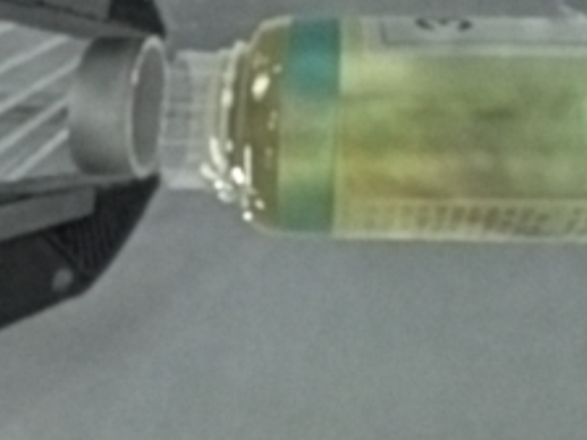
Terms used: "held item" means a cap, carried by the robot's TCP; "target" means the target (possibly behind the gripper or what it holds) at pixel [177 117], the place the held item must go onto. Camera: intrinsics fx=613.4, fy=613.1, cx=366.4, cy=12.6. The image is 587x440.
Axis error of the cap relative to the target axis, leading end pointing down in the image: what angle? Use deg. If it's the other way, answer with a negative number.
0

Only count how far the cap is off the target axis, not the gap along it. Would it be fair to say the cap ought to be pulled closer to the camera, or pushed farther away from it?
pulled
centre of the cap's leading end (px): [150, 105]
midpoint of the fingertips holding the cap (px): [123, 104]
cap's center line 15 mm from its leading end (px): [96, 104]
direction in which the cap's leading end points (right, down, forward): [1.00, 0.04, 0.08]
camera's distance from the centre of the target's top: 16.4 cm
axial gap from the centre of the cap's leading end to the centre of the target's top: 12.7 mm
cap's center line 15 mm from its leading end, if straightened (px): [96, 104]
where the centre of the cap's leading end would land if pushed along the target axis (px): [195, 107]
